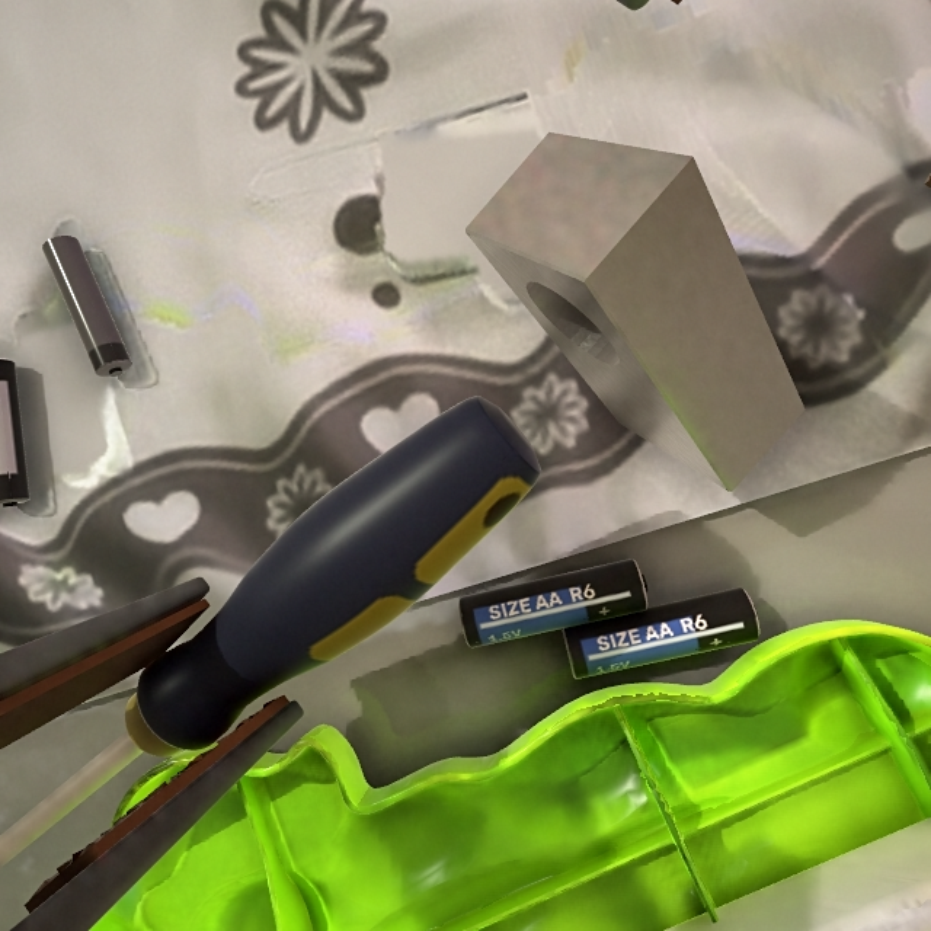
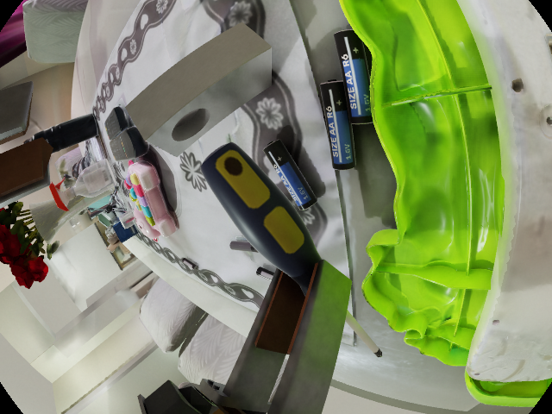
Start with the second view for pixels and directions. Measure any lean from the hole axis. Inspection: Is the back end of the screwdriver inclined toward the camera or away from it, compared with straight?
The back end is inclined 13° away from the camera.
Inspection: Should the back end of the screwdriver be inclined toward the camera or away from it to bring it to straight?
The back end should be inclined 13° toward the camera.
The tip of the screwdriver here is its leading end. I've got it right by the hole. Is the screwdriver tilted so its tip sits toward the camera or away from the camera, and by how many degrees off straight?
Tip toward the camera, 13°
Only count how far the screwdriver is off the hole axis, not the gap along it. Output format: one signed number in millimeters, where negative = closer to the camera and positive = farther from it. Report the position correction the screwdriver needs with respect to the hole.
6.8
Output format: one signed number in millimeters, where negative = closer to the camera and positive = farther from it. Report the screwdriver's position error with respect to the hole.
-6.8
